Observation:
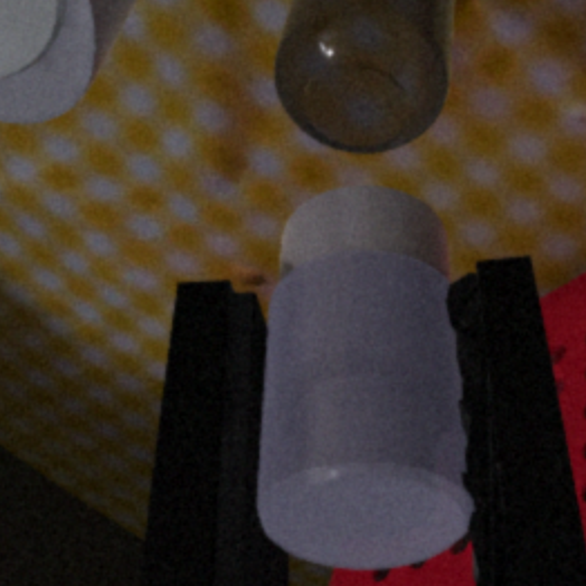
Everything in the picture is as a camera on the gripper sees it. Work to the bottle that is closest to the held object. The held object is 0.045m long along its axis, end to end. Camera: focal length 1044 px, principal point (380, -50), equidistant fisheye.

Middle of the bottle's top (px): (355, 111)
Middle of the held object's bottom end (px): (364, 245)
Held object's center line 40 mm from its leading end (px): (365, 490)
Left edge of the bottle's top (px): (301, 102)
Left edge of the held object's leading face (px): (281, 237)
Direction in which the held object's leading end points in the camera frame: [-0.01, -0.49, 0.87]
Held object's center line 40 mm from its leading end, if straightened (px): (327, 491)
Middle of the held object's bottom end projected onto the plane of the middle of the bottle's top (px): (385, 103)
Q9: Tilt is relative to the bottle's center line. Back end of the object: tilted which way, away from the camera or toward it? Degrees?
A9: Toward the camera, 2°
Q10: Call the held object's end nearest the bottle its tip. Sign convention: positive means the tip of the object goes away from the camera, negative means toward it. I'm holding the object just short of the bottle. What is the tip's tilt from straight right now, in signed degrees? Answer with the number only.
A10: 2
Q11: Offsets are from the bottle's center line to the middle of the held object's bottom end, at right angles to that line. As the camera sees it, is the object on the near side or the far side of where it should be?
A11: the near side
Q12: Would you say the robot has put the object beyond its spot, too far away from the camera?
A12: No
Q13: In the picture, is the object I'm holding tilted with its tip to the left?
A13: Yes
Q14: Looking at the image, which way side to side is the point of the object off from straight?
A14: Left
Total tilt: 6 degrees
